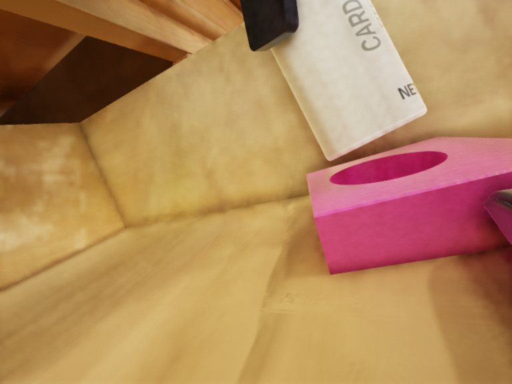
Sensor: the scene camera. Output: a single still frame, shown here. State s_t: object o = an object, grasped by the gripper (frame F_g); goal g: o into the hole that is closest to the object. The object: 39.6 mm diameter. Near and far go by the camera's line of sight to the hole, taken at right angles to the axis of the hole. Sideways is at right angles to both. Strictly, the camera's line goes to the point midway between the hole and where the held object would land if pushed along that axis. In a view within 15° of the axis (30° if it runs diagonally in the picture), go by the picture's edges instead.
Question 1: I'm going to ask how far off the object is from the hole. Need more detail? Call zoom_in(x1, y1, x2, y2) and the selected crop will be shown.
zoom_in(190, 0, 480, 290)
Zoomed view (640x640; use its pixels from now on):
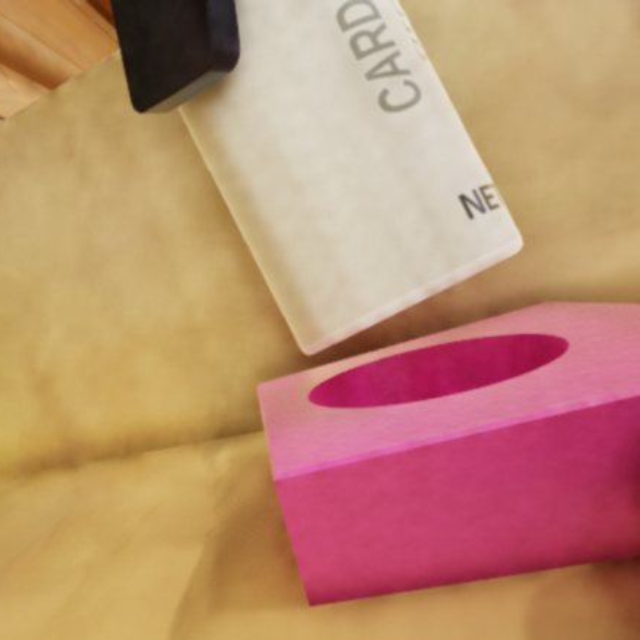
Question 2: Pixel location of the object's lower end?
(404, 308)
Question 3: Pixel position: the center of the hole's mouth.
(422, 369)
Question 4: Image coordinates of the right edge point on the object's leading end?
(524, 248)
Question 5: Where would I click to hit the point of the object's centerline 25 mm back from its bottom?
(344, 191)
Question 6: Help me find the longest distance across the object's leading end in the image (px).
245
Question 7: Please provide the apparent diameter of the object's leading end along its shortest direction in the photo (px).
4
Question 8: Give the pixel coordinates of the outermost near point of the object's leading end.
(400, 311)
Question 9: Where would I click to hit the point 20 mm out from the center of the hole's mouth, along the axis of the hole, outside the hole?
(400, 269)
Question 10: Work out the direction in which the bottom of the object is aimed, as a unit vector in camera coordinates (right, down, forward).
[0.45, 0.89, -0.02]
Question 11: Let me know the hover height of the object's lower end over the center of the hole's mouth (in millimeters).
13.0
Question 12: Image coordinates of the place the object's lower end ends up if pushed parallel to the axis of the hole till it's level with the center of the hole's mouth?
(418, 373)
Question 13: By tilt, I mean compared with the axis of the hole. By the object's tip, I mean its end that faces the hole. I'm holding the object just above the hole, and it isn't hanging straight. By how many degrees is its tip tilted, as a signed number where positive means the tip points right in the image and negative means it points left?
13°
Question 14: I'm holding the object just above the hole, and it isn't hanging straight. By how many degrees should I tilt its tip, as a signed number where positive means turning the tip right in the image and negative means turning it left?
-13°
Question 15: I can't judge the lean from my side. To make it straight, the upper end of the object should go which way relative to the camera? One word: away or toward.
toward
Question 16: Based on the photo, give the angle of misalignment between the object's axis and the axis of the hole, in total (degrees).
14
